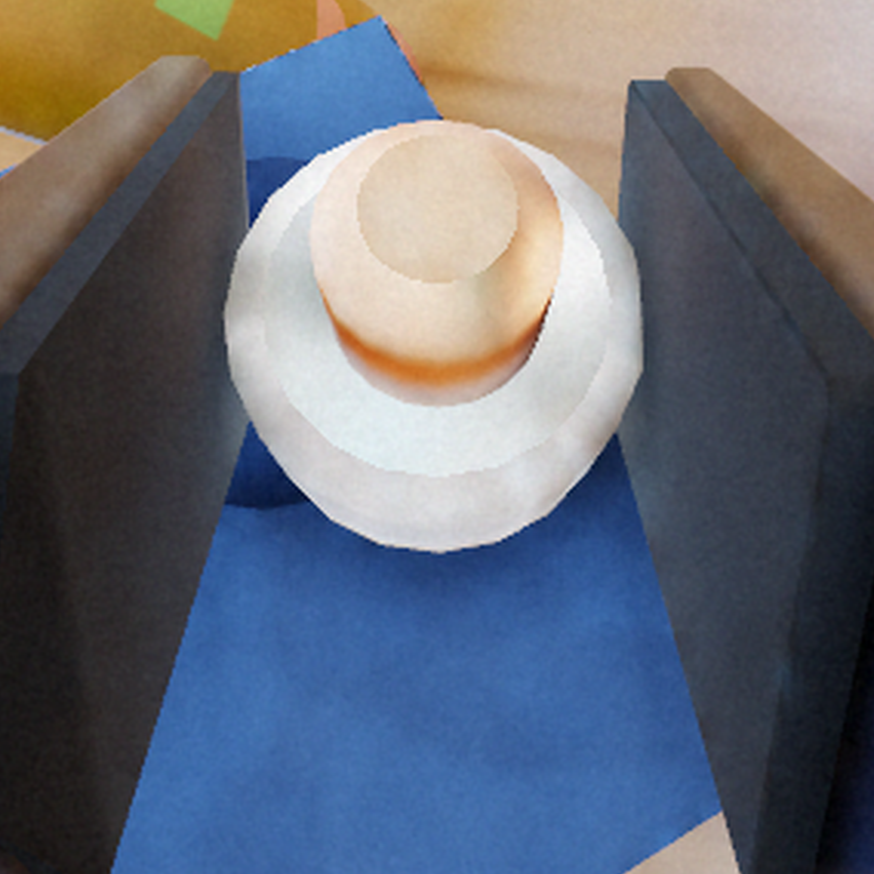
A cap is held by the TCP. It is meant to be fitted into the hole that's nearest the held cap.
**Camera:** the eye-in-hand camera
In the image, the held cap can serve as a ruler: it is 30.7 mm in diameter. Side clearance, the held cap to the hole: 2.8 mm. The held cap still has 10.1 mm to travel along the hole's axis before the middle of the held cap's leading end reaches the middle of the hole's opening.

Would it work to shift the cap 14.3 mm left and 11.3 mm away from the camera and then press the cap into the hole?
Not yet. Tilt the cap's rear end 2° away from the camera, pivoting on its leading end. Then make that move, and guide it straight in.

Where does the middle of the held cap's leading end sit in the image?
(437, 371)

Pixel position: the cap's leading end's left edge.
(260, 406)

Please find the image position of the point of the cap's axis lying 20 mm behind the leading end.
(437, 298)

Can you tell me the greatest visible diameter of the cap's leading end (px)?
353

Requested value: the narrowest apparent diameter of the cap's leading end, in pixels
338

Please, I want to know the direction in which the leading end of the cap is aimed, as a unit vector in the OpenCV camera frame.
[-0.05, 0.33, 0.94]

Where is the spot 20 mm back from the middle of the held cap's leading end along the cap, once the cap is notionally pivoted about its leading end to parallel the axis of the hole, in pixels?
(441, 286)

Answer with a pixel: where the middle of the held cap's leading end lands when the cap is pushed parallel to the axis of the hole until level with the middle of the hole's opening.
(436, 403)

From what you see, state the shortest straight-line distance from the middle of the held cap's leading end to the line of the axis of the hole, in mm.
18.2
